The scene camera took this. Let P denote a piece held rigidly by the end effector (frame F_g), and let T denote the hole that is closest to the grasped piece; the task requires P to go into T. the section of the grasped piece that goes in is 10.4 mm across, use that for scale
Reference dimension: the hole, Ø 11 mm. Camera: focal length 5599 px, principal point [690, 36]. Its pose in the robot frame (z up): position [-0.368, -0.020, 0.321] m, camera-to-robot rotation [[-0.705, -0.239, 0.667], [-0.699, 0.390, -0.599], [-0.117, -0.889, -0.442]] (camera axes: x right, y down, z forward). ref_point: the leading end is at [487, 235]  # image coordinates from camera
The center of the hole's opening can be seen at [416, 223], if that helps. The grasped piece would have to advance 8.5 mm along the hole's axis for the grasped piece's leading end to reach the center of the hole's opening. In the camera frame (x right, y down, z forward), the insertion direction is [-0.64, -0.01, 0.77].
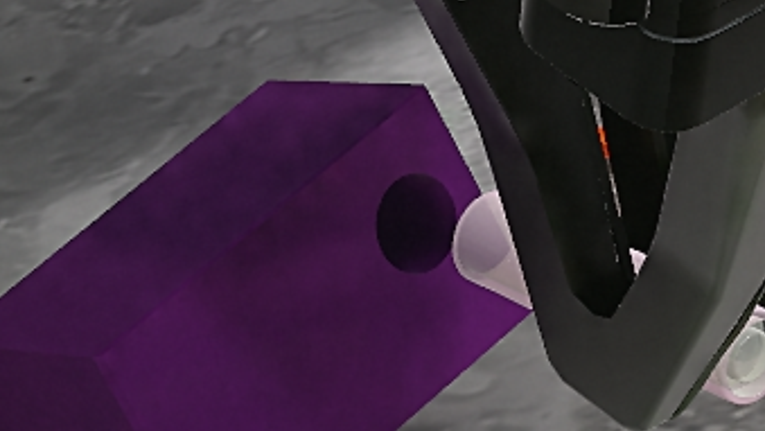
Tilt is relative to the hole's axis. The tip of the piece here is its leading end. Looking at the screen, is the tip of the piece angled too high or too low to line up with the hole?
Too high
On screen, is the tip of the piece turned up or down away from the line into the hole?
up
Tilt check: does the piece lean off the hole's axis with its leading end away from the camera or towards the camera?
Towards
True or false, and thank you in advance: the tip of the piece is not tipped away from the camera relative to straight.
True
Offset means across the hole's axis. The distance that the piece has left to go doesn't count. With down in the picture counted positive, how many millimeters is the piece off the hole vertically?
0.8 mm
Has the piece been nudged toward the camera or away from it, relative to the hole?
Away from it
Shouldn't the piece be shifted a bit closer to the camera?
Yes
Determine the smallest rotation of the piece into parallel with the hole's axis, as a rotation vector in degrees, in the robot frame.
[0, 18, -1]
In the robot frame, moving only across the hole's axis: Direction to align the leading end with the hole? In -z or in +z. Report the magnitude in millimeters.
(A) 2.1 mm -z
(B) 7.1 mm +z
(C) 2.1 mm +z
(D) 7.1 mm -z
C
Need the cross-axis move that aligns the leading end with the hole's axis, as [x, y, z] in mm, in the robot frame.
[0.6, 2.5, 2.1]
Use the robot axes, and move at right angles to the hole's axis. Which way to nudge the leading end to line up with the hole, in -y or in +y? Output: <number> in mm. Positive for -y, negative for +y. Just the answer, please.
-2.5
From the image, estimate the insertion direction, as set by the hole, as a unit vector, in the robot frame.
[0.97, -0.02, -0.26]
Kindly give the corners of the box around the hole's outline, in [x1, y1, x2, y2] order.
[375, 173, 457, 274]
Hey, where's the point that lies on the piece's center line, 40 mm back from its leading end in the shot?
[749, 355]
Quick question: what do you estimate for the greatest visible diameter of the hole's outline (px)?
101 px
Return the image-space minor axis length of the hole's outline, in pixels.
81 px
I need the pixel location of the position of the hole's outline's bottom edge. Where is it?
[413, 274]
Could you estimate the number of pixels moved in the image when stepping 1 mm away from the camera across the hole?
7.4
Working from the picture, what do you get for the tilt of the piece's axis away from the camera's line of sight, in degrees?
48.1 degrees
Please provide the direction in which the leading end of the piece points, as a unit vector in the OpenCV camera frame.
[-0.70, -0.29, 0.65]
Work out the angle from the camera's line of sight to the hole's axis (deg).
36.8 degrees
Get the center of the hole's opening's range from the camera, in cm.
61.0 cm
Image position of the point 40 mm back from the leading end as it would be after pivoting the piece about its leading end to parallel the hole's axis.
[724, 249]
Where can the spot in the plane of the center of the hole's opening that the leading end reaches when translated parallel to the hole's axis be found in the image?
[439, 232]
